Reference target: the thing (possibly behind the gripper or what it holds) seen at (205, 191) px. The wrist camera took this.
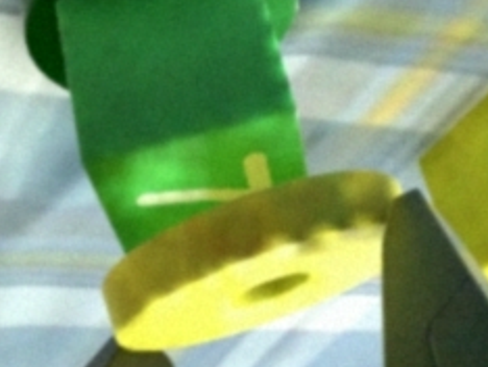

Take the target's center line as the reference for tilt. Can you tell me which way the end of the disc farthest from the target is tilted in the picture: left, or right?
Right

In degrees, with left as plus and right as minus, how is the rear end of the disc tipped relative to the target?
-6.8°

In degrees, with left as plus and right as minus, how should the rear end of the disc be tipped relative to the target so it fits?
+6.8°

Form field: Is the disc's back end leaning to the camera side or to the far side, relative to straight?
The back end leans 12.3° to the far side.

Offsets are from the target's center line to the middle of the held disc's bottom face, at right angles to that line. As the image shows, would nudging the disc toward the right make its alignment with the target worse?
Yes

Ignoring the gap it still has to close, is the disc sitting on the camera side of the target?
No

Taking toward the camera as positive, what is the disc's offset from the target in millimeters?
-1.6 mm

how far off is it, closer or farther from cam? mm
farther, 1.6 mm
